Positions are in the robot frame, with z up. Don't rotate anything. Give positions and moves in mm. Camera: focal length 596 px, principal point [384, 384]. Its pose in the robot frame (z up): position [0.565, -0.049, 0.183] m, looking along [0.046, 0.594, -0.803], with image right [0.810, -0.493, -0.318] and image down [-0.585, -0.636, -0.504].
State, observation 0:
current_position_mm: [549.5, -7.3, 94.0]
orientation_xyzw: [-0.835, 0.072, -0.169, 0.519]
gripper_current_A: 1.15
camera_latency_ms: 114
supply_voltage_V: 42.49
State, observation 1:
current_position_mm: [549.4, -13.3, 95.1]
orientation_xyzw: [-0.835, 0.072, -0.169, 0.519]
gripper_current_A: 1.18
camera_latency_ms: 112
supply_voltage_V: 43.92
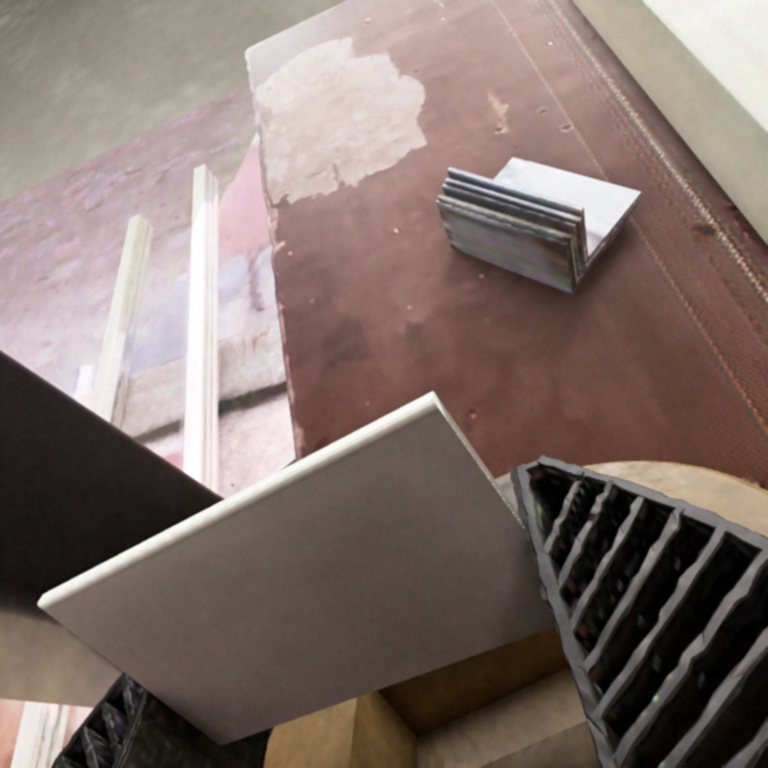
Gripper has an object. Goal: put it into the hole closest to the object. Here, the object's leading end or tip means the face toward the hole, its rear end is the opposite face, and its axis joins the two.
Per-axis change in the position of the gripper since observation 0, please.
[-0.1, -6.0, 1.1]
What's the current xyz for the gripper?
[549.4, -13.3, 95.1]
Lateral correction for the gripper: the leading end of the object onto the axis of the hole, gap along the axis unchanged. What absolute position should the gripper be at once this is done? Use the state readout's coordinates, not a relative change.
[556.8, -12.3, 94.3]
